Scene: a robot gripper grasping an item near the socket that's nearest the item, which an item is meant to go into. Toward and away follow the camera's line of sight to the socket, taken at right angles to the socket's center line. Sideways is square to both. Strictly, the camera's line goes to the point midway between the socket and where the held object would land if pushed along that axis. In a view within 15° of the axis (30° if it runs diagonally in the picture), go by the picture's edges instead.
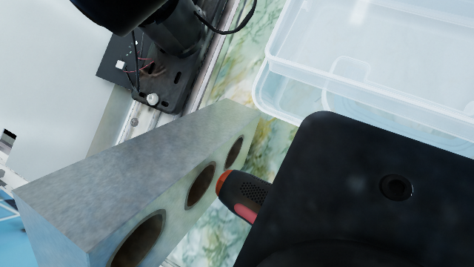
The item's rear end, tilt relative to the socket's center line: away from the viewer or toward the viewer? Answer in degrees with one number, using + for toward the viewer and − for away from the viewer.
1

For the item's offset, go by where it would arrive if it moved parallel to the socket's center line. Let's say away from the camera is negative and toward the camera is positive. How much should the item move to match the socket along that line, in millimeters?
+13.6 mm

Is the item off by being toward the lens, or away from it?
Away from the lens, 13.6 mm.
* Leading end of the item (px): [219, 179]
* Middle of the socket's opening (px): [201, 185]
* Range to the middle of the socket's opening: 14.2 cm
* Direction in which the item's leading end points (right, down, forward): [-0.86, -0.42, 0.28]
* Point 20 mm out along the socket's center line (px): [227, 200]
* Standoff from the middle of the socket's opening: 5.4 mm
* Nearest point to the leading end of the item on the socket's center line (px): [208, 189]
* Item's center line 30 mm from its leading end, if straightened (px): [257, 200]
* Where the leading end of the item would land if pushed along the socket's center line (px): [213, 176]
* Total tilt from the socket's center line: 1°
